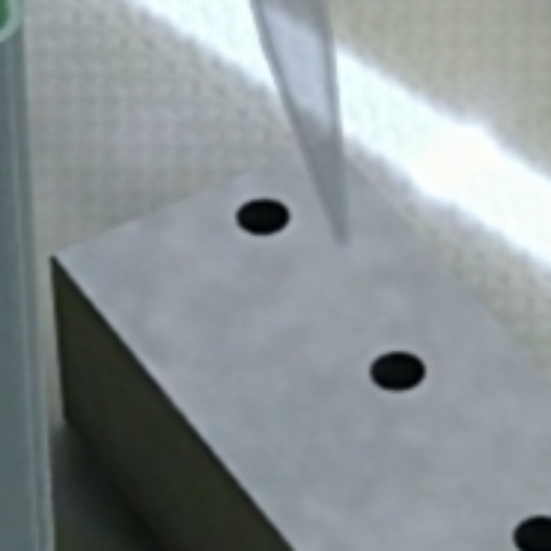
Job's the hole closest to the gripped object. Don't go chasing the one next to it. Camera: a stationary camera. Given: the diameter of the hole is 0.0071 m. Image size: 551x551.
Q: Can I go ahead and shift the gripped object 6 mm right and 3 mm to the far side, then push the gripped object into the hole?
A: No. Swing the gripped object's top 7.6° right and 5.1° to the far side, pivoting on its lower end. Then make that move, and guide it straight in.
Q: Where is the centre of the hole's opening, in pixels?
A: (397, 371)
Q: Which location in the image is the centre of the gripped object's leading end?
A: (343, 242)
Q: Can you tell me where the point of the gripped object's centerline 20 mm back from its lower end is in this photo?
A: (318, 132)
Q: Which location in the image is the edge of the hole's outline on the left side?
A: (369, 371)
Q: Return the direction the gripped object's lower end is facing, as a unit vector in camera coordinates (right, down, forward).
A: [0.08, 0.66, 0.75]
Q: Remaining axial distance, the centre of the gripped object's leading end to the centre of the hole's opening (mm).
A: 26 mm
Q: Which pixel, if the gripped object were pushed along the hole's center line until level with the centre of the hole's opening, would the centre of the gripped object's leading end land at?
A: (346, 391)
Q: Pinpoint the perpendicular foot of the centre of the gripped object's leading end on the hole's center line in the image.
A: (396, 222)
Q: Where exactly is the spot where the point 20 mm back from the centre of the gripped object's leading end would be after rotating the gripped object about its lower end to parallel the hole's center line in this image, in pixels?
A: (341, 120)
